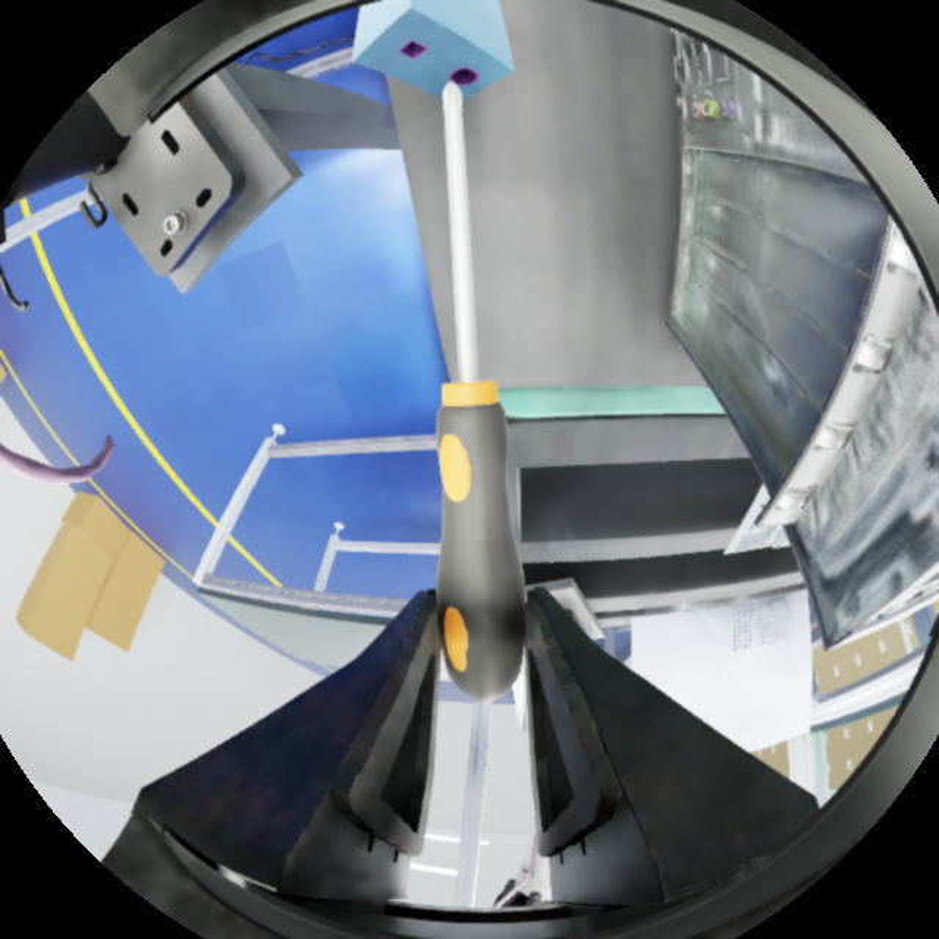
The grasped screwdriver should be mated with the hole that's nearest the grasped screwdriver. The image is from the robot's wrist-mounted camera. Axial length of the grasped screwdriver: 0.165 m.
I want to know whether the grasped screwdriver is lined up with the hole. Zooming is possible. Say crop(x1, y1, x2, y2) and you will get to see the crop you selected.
crop(360, 40, 510, 190)
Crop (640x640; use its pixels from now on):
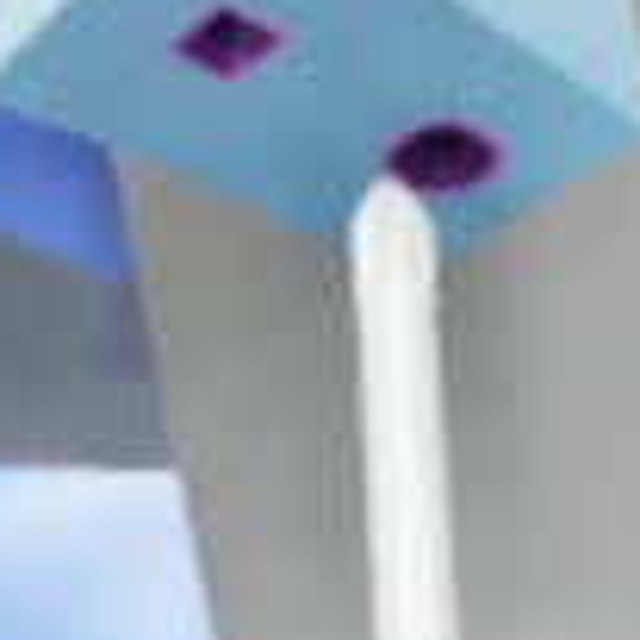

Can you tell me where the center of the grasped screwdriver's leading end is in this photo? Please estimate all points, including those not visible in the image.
(388, 186)

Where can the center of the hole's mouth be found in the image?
(442, 159)

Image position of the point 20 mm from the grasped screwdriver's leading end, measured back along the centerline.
(402, 416)

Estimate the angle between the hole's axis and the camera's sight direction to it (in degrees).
43

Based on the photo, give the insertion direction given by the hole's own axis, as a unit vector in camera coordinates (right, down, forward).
[-0.06, -0.97, -0.23]

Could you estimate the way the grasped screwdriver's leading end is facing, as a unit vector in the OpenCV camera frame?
[-0.06, -0.97, -0.25]

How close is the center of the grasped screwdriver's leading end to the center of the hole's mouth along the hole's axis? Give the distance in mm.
2.1 mm

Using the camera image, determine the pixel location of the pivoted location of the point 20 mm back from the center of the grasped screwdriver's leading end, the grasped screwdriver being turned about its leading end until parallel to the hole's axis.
(405, 413)

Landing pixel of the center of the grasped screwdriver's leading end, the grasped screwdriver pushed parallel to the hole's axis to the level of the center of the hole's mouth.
(387, 166)

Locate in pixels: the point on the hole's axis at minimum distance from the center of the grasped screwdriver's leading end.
(444, 179)
